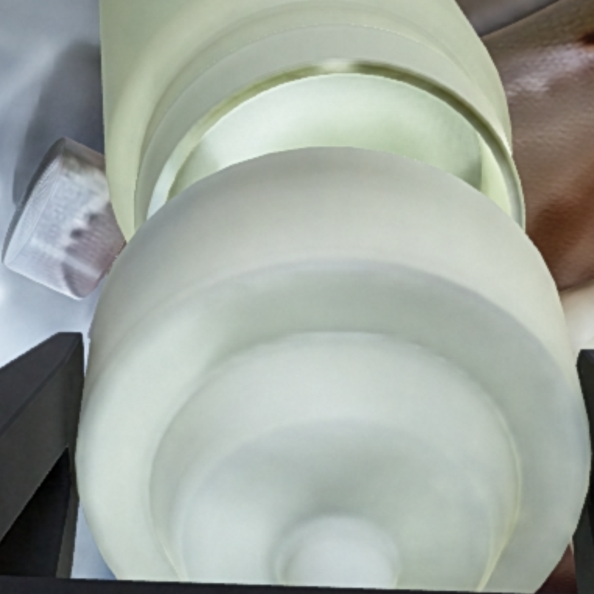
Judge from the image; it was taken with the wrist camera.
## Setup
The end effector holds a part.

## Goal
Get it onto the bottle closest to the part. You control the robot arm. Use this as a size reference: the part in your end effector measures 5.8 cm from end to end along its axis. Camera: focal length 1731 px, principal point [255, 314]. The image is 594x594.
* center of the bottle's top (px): [336, 243]
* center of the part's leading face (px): [327, 361]
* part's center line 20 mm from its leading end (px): [331, 462]
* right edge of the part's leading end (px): [562, 308]
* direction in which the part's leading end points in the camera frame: [0.01, -0.51, 0.86]
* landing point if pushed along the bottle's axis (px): [298, 253]
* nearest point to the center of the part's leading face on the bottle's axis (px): [370, 349]
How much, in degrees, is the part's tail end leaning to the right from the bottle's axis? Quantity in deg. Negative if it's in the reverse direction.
-7
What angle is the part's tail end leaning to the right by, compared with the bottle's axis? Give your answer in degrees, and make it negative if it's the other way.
-7
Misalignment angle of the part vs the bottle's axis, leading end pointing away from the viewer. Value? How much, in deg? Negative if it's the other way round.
-1
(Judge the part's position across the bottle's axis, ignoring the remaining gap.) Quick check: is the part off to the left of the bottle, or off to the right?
It's off to the left.
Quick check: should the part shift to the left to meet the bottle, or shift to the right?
It should shift to the right.
